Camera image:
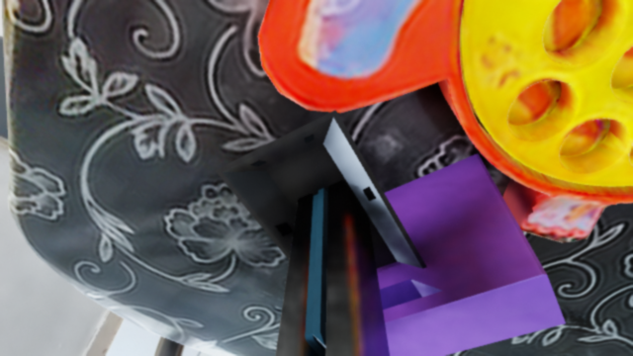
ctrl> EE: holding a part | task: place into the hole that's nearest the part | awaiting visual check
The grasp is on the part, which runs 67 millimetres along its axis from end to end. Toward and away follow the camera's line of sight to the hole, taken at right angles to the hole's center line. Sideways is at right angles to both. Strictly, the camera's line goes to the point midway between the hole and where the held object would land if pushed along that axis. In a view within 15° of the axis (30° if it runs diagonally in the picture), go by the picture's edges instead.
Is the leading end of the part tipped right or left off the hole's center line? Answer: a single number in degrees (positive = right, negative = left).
-1
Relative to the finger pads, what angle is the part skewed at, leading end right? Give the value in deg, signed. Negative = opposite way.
0
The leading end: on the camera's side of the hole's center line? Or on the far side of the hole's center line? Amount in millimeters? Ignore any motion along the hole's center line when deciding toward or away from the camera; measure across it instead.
far side, 9.1 mm
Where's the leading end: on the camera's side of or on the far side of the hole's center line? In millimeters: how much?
far side, 9.1 mm
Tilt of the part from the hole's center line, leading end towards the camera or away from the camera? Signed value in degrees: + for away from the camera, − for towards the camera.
-1
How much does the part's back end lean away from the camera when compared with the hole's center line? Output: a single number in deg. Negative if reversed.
1
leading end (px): [372, 276]
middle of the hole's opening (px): [383, 298]
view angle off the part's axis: 46°
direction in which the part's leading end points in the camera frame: [0.50, 0.73, 0.46]
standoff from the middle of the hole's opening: 2.6 mm
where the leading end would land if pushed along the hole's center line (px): [375, 280]
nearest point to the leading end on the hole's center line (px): [380, 294]
